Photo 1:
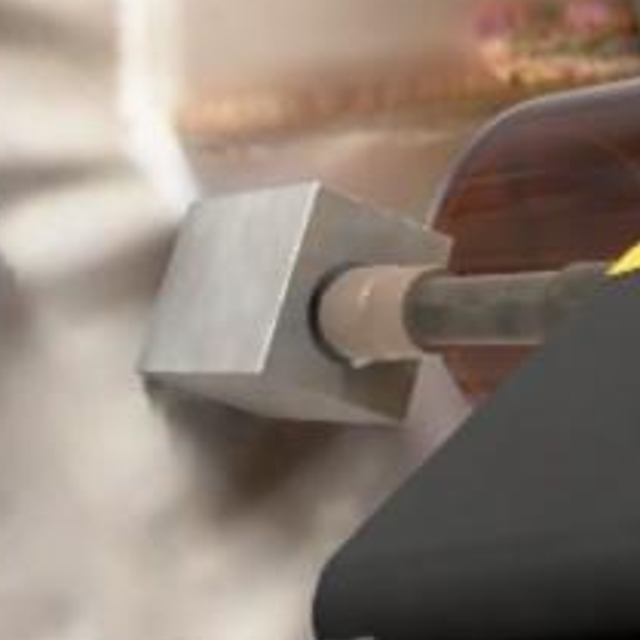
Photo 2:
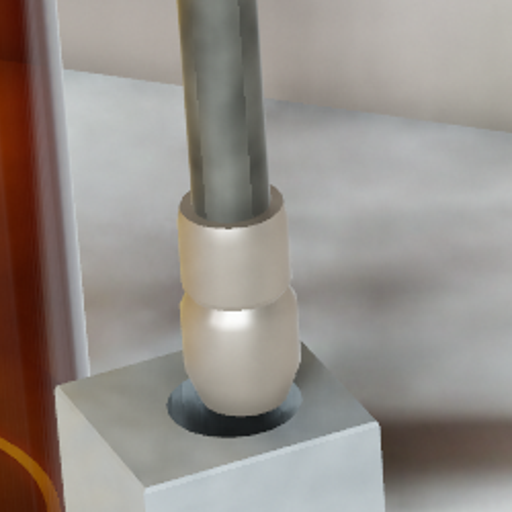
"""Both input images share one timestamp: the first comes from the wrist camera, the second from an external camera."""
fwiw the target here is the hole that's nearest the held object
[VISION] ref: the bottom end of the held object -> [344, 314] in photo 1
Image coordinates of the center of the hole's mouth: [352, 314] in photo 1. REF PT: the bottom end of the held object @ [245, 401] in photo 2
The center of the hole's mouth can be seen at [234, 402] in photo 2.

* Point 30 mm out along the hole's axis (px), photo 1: [463, 309]
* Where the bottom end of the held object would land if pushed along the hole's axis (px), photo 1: [341, 314]
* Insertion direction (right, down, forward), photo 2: [0.09, 0.86, 0.50]
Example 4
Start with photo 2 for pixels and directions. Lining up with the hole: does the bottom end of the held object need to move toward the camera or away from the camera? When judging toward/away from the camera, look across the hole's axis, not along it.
Away
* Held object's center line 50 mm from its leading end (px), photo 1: [541, 308]
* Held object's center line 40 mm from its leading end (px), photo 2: [223, 89]
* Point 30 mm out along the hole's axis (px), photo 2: [216, 171]
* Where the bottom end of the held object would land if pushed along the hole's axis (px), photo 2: [245, 407]
